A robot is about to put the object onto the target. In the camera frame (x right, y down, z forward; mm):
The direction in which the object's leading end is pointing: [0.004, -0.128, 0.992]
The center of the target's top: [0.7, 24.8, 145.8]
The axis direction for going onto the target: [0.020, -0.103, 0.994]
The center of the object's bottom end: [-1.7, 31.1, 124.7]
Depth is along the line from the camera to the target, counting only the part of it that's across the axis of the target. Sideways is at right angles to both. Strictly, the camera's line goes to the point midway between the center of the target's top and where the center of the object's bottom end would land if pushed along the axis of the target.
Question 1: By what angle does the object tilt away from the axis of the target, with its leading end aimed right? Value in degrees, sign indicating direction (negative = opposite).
-1
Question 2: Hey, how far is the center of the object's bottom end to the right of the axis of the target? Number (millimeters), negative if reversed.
-2
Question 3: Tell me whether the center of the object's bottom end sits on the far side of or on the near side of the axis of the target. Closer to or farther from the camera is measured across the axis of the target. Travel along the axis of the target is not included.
Far side
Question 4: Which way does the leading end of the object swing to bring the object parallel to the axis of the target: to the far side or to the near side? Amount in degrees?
1° to the far side
